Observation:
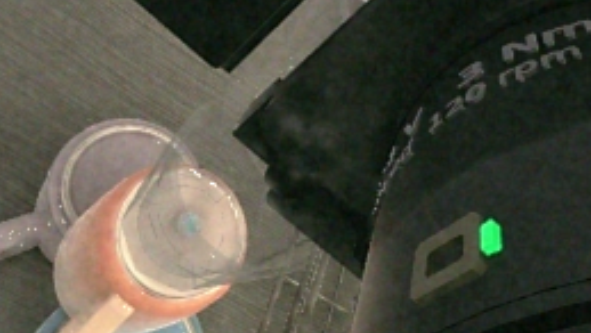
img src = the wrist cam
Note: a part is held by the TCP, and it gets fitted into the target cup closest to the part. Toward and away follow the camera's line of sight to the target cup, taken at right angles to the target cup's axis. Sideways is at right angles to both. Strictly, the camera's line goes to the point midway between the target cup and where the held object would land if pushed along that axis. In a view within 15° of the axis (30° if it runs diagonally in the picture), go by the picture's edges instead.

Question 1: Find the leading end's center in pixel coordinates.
(294, 137)
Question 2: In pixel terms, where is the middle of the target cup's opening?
(264, 177)
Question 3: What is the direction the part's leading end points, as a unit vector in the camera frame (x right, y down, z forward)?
[-0.62, 0.39, 0.68]
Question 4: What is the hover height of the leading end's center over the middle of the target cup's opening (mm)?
32 mm
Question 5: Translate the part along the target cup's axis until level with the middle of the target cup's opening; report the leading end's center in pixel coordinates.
(255, 162)
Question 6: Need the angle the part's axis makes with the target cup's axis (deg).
2 degrees
